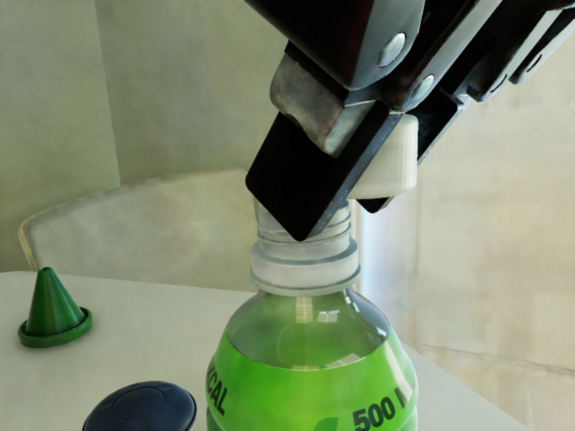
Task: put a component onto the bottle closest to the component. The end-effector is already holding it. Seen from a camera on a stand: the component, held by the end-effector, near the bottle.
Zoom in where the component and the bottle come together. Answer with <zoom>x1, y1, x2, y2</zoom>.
<zoom>190, 60, 510, 380</zoom>
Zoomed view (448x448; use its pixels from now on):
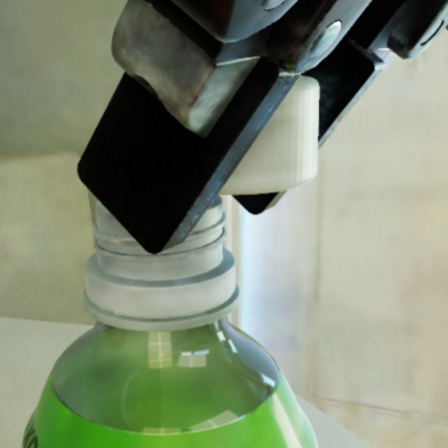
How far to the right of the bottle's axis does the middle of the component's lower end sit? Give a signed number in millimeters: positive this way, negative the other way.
13.3
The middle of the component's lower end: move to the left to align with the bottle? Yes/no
yes
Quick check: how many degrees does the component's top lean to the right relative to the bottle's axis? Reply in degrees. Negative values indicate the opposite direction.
1
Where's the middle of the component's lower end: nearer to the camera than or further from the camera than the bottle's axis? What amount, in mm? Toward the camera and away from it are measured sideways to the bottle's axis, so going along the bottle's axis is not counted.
nearer, 11.9 mm
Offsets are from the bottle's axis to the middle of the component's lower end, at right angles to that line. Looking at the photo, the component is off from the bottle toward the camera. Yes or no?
Yes
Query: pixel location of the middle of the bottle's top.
(158, 199)
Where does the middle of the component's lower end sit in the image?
(229, 177)
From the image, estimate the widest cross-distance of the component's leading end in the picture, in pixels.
170 px
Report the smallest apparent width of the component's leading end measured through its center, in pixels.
35 px
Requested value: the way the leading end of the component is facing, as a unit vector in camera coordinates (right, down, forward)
[0.03, 0.96, 0.26]
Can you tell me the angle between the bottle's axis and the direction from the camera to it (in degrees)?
75°
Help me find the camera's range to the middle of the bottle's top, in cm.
13.3 cm
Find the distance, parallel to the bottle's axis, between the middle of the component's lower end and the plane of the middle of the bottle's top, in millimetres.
6.8 mm
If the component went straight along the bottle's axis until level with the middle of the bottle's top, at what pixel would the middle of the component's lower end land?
(229, 214)
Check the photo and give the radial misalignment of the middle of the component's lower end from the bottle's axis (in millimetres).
17.9 mm
